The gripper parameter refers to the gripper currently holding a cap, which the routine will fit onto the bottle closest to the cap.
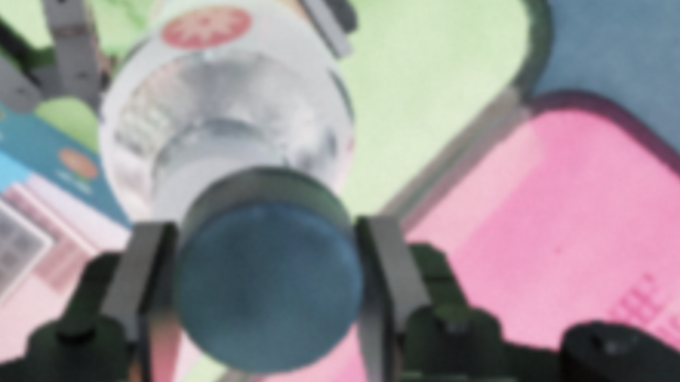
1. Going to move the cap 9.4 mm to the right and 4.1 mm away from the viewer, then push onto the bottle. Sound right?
Not yet. That move goes the wrong way. Shift the cap 9.4 mm to the left and 4.1 mm away from the viewer. Then guide it straight on.
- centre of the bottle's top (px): [218, 222]
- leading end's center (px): [267, 249]
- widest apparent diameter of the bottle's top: 134 px
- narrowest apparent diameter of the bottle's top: 125 px
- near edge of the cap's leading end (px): [272, 164]
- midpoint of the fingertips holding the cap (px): [268, 286]
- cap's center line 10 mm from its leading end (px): [267, 273]
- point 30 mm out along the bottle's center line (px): [210, 289]
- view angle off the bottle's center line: 22.2°
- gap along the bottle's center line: 21.8 mm
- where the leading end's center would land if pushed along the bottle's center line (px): [266, 204]
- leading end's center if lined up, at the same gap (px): [213, 268]
